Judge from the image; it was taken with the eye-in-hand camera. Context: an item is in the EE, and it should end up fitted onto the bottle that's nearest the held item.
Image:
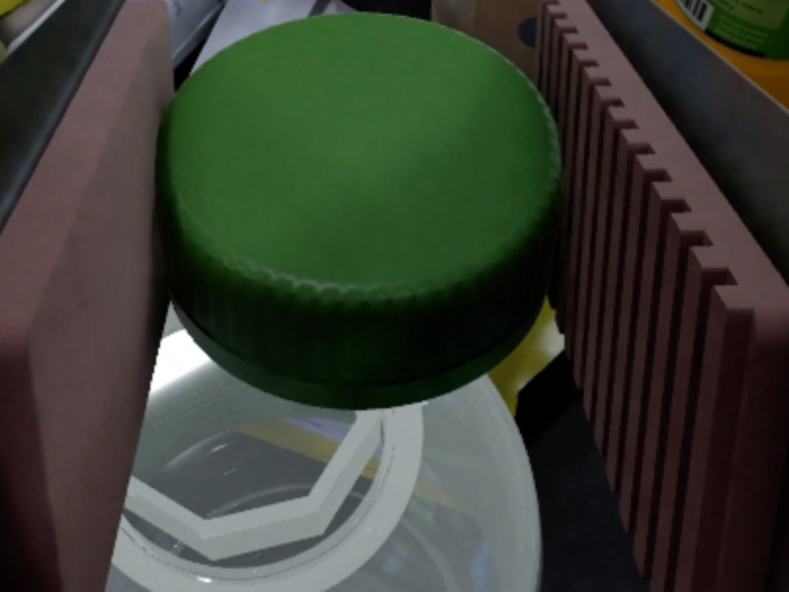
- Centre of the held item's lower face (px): [357, 252]
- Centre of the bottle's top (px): [230, 391]
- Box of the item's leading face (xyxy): [164, 118, 551, 410]
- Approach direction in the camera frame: [0.00, 0.31, 0.95]
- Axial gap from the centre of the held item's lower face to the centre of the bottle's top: 8.0 mm
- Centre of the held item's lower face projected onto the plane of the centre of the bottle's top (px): [358, 292]
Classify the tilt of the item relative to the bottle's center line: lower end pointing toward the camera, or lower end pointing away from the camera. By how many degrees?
Toward, 17.2°
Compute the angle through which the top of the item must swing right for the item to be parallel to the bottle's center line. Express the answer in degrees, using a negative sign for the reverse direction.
-2.6
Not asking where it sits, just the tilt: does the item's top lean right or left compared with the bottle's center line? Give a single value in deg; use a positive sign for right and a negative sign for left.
2.6
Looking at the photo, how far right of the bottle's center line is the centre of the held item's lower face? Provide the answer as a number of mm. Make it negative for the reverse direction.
11.1
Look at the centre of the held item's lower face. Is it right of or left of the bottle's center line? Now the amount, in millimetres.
Right, 11.1 mm
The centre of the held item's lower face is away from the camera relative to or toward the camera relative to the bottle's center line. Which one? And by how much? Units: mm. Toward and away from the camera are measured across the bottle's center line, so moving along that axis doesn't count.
Away, 6.9 mm
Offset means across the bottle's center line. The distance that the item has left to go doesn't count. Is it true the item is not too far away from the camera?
No
